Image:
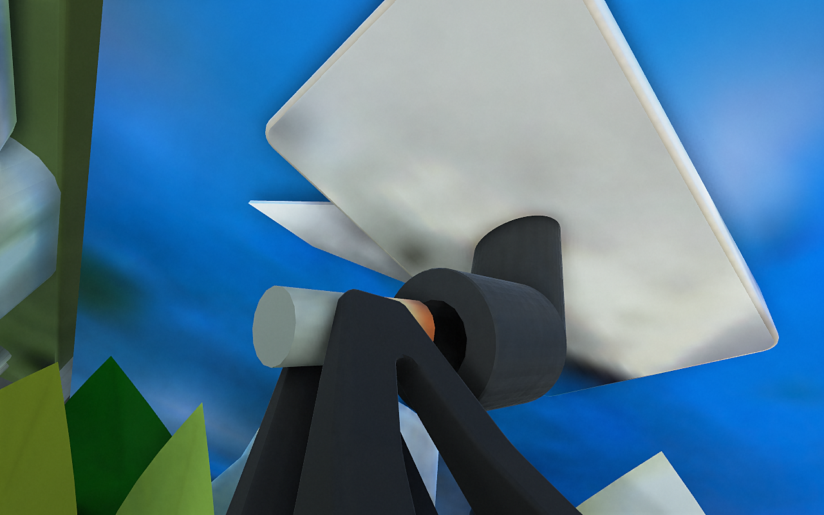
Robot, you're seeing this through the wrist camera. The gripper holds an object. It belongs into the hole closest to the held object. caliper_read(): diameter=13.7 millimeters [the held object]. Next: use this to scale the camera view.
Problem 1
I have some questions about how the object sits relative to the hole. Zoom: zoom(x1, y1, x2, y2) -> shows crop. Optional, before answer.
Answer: zoom(220, 200, 500, 480)
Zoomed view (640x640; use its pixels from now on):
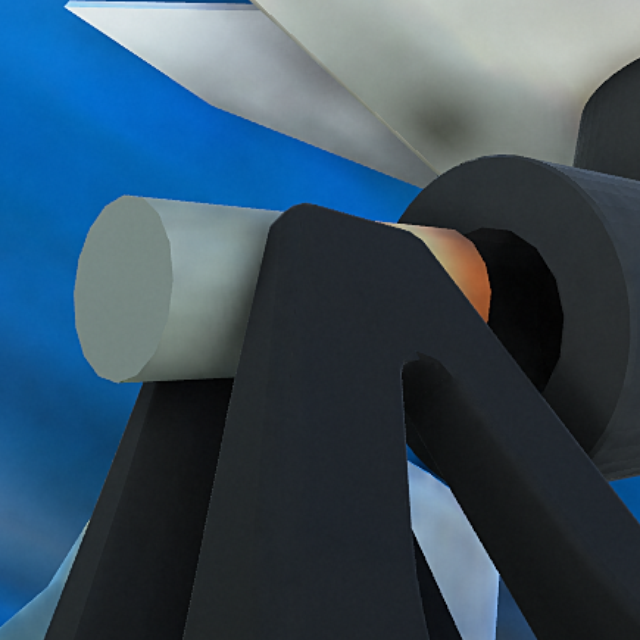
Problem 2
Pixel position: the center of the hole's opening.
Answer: (486, 321)
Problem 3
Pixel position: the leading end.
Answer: (437, 296)
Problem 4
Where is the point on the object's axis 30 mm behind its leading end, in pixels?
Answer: (182, 288)
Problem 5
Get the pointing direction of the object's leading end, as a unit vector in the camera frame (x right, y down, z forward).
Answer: [0.67, 0.14, 0.73]
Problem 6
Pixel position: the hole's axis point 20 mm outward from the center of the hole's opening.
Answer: (338, 320)
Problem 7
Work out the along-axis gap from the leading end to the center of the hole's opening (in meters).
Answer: 0.0036 m
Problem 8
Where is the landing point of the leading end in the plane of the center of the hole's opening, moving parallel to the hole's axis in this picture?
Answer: (460, 297)
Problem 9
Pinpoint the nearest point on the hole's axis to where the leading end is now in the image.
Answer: (462, 321)
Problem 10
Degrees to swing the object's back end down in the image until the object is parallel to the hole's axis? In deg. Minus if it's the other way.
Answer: 0
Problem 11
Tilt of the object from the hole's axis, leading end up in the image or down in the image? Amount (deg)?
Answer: 0°
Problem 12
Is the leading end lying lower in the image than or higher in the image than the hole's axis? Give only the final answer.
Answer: Higher
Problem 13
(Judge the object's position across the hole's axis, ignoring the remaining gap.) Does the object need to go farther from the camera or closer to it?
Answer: Closer to the camera, by 3.5 mm.
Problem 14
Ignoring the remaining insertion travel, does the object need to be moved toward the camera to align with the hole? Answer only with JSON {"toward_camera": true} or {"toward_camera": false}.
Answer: {"toward_camera": true}
